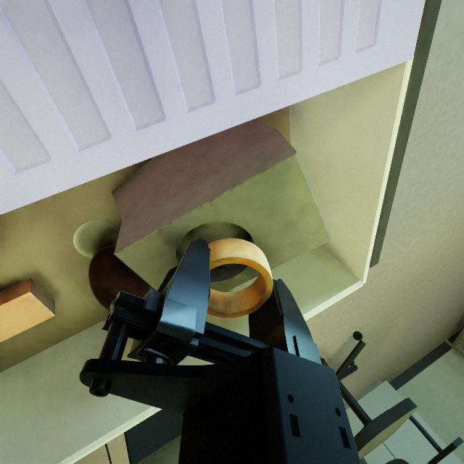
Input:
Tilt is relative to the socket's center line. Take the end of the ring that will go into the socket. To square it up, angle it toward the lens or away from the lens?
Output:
Toward the lens

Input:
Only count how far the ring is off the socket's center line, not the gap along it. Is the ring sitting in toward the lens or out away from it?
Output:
out

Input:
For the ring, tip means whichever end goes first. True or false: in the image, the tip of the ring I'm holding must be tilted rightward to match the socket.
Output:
False

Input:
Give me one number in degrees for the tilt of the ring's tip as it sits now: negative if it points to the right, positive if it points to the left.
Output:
-4°

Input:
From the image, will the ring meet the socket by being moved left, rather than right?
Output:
Yes

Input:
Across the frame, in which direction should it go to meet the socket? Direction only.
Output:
left

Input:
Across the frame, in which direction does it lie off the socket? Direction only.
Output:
right
